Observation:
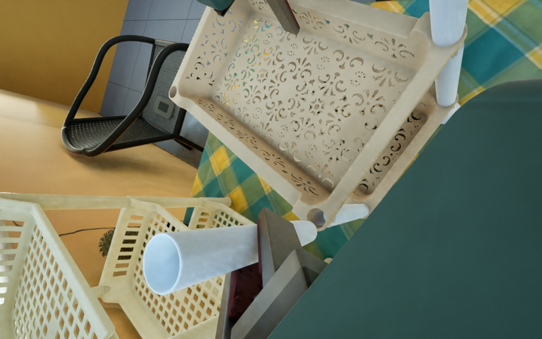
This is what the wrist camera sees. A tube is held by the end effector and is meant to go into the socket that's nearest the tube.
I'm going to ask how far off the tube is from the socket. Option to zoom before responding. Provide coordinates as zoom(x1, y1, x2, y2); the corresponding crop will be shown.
zoom(260, 200, 360, 300)
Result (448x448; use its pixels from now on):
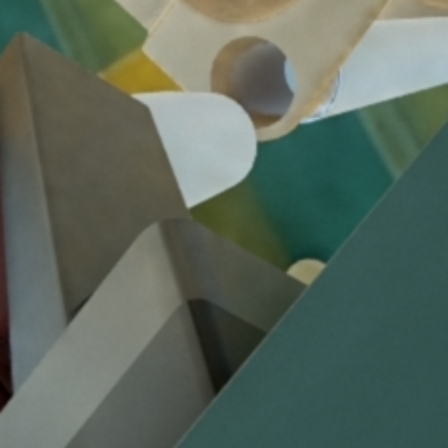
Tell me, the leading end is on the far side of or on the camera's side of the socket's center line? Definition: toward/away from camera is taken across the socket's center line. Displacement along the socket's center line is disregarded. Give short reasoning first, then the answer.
Leading end at (212, 140), socket at (251, 82)
Gap along the axis ≈ 21.5 mm
Pushed straight in, it lands at (266, 128)
Its miss has a component of 3.7 px towards the camera
Scale that way ≈ 5.18 px/mm
Offset = 3.7 / 5.18 = 0.7 mm
Answer: camera's side
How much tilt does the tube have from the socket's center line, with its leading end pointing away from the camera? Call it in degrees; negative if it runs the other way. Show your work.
If it were straight, the tube would be seen about 27° from end-on
It's seen about 22° from end-on
Its back end leans 27 - 22 = 5° towards the camera, so its leading end points away from the camera
Answer: 5
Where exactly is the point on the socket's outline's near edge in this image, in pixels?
(294, 73)
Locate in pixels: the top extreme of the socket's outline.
(241, 36)
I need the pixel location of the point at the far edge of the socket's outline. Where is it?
(211, 90)
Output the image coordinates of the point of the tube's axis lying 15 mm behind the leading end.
(174, 149)
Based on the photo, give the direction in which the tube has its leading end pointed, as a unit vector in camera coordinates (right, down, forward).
[0.50, 0.13, 0.86]
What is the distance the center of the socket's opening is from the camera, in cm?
20.5 cm
